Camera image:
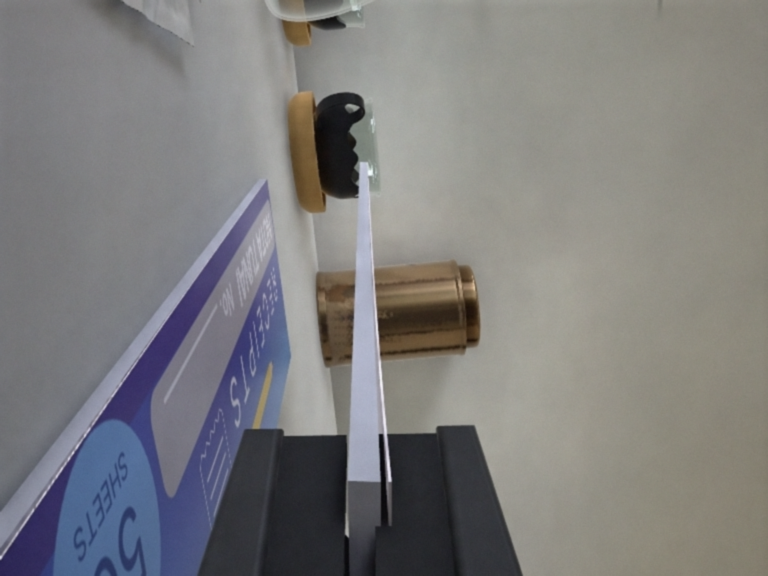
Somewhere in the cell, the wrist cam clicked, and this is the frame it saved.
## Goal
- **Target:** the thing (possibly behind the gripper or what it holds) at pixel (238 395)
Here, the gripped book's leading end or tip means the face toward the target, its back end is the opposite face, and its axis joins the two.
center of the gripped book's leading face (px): [359, 365]
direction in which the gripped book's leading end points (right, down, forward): [-1.00, 0.01, -0.03]

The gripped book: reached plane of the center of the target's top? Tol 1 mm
no
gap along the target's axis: 39 mm
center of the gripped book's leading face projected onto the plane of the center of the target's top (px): [233, 377]

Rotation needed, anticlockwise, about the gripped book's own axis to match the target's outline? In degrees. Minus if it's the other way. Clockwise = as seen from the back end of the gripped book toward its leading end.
1

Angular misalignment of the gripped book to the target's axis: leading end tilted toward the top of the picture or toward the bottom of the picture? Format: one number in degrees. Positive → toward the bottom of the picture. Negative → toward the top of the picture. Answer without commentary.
-5

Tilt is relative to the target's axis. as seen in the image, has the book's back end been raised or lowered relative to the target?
it's been lowered.

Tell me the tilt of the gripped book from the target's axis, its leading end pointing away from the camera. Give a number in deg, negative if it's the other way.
-1

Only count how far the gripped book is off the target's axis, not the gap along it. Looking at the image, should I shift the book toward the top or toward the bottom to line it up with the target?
Shift it toward the bottom of the image.

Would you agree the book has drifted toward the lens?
Yes

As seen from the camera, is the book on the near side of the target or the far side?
near
